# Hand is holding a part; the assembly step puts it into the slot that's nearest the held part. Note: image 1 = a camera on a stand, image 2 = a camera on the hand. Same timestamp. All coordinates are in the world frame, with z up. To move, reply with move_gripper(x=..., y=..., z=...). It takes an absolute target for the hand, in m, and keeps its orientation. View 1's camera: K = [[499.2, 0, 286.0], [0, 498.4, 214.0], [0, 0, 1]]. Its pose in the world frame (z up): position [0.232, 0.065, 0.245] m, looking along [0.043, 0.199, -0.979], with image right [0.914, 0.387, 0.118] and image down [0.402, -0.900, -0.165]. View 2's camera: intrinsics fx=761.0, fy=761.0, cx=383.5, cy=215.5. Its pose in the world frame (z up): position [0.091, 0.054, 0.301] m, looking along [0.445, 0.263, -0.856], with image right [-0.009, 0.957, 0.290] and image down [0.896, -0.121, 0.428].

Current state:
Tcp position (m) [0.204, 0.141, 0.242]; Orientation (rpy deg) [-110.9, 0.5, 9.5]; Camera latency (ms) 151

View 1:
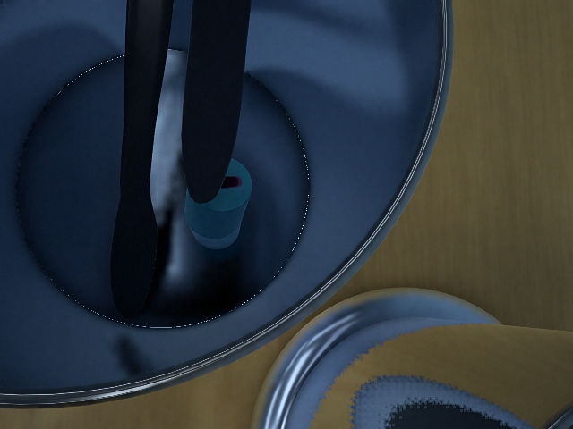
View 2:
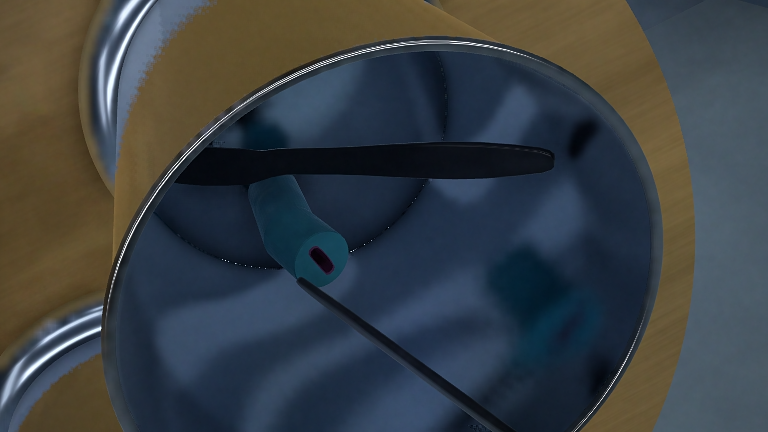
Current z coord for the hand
0.242
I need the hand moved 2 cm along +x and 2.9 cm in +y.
move_gripper(x=0.224, y=0.170, z=0.242)
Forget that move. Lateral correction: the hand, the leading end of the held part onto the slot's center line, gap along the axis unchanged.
move_gripper(x=0.205, y=0.154, z=0.238)
